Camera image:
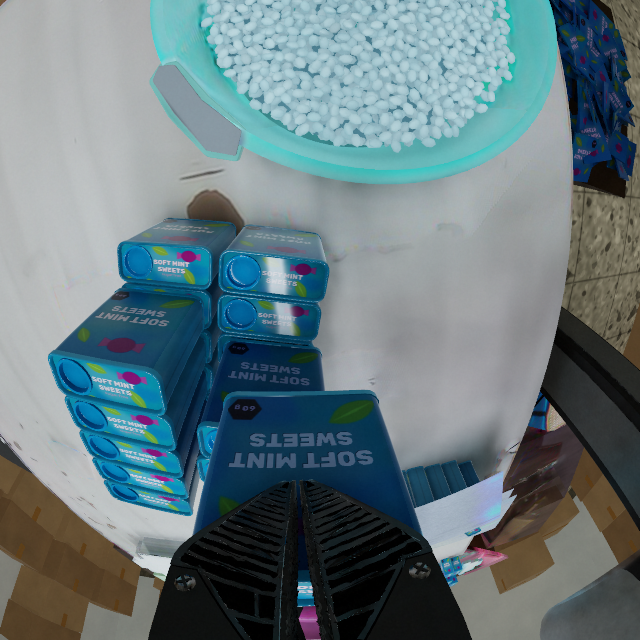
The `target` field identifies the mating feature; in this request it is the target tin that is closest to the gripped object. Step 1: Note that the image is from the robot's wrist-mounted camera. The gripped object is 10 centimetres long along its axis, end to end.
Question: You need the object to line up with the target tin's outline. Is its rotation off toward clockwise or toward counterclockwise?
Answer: It's off toward counterclockwise.
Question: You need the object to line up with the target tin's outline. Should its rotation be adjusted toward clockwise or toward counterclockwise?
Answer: It should be adjusted toward clockwise.
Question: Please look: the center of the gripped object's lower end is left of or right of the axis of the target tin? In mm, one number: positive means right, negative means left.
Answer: 24.7
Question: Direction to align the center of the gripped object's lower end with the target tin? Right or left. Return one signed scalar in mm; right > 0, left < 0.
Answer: -24.7
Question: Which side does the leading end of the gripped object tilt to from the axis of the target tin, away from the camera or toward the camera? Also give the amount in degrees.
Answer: away, 4°
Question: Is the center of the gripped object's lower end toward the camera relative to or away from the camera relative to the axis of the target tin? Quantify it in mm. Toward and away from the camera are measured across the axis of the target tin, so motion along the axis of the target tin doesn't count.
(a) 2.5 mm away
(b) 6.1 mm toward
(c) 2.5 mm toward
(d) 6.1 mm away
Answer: d
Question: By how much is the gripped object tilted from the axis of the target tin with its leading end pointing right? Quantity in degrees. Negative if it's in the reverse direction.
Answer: 1
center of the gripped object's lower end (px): x=301, y=416
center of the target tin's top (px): x=268, y=319
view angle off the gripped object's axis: 42°
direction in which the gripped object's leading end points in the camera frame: [-0.07, -0.40, 0.91]
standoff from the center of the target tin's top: 100.4 mm
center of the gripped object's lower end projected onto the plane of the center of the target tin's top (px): x=298, y=327
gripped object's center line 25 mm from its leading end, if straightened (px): x=303, y=451
